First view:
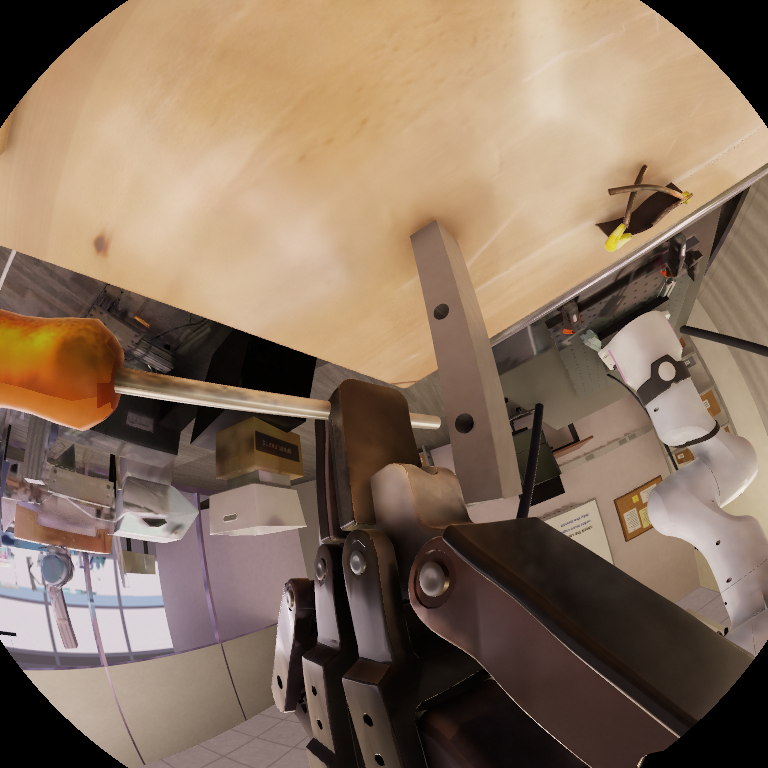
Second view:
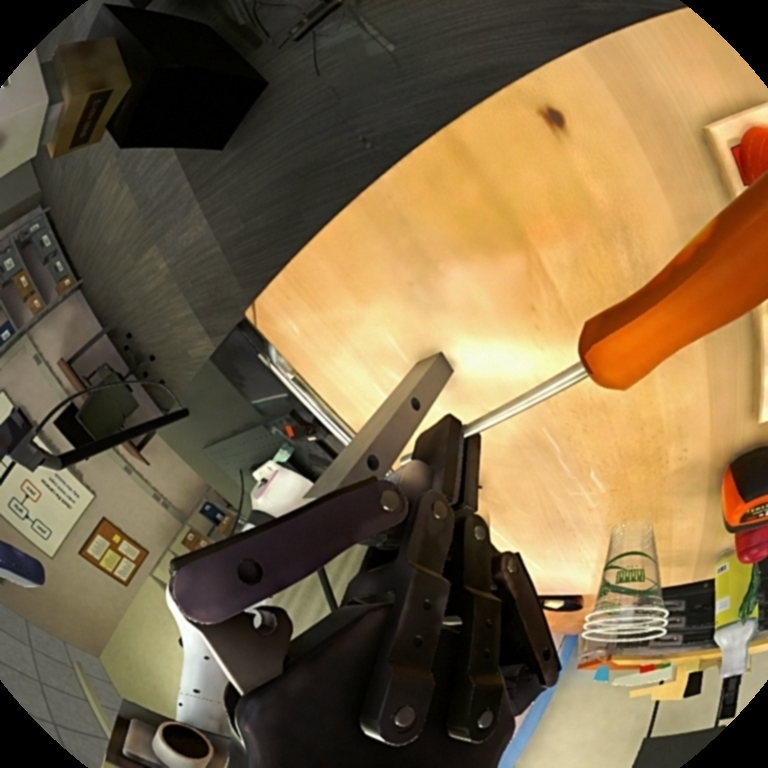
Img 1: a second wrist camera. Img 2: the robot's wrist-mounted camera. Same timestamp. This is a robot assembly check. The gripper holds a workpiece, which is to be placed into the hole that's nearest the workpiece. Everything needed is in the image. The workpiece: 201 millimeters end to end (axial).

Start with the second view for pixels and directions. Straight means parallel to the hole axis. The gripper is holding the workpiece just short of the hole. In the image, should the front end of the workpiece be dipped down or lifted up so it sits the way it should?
up
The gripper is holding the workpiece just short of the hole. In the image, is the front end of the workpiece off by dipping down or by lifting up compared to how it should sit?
down
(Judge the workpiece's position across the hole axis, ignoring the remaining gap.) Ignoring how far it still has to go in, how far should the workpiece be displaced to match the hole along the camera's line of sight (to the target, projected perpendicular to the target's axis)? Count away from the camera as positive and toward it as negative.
+2 mm
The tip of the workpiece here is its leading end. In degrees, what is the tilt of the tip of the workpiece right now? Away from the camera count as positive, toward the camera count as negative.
+7.2°
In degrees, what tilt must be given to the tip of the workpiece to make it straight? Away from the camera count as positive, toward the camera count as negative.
-7.2°
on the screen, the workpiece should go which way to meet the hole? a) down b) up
b
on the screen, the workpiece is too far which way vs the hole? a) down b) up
a
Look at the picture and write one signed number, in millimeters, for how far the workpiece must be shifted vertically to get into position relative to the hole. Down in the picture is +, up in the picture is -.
-2 mm
